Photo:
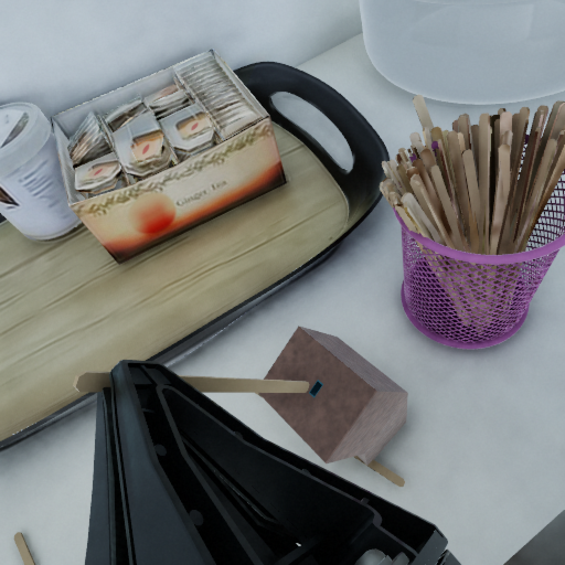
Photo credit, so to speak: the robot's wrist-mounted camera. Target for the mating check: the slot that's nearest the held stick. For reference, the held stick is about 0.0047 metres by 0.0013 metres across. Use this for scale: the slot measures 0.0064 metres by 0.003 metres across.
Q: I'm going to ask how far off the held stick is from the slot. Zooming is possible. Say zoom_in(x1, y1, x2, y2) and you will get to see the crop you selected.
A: zoom_in(260, 320, 380, 440)
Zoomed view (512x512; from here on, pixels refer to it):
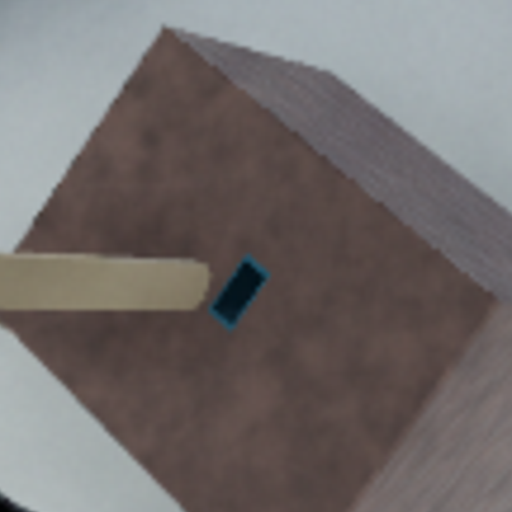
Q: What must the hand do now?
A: Turn the held stick 20 degrees clockwise, as seen from its rear end. Then slide it straight in.
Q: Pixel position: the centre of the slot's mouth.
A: [238, 292]
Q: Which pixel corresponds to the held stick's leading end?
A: [202, 285]
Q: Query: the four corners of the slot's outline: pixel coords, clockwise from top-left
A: [245, 259], [265, 277], [232, 325], [212, 307]
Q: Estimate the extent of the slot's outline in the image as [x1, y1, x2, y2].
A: [212, 259, 265, 325]
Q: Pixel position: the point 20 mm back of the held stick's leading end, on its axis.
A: [97, 282]
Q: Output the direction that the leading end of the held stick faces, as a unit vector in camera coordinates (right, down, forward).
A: [0.53, 0.21, 0.82]
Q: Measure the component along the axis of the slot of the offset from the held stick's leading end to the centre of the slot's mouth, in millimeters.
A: 8.7 mm
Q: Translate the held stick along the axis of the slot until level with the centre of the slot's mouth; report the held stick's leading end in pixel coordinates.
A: [242, 287]
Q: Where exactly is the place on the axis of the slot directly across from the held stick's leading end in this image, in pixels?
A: [198, 290]
